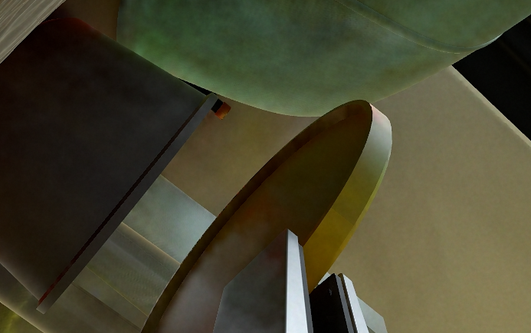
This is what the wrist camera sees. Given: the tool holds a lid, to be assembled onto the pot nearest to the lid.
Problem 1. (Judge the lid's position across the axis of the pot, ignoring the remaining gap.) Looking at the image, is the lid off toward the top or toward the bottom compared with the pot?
It's off toward the top of the image.

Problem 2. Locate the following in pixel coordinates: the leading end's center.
(239,234)

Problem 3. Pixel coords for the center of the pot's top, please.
(136,196)

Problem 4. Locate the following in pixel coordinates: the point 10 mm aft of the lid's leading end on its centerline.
(258,249)

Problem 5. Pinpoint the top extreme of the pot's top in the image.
(216,99)

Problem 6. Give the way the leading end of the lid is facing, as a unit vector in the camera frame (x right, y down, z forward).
[-0.76, -0.64, -0.15]

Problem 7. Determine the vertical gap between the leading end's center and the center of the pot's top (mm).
40 mm

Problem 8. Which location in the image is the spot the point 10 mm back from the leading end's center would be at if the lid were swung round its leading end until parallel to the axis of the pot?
(258,249)
